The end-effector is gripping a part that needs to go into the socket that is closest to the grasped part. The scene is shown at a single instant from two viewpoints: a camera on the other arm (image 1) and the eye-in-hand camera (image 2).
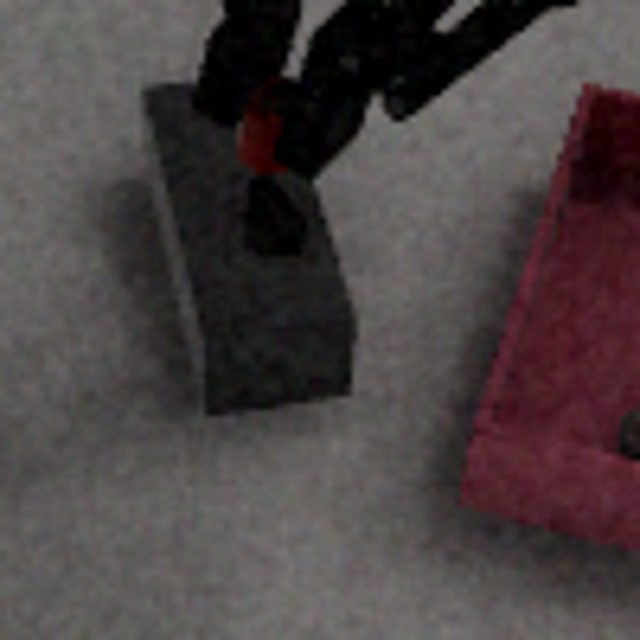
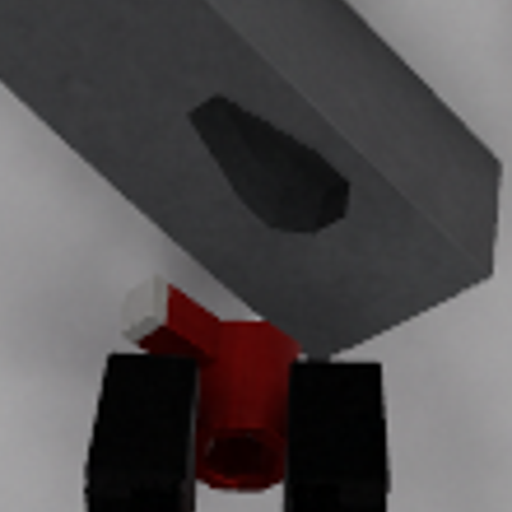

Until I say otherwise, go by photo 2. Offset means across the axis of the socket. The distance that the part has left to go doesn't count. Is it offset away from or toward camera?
Away

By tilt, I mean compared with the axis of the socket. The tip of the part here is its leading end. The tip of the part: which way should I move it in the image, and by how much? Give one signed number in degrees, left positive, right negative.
-10°
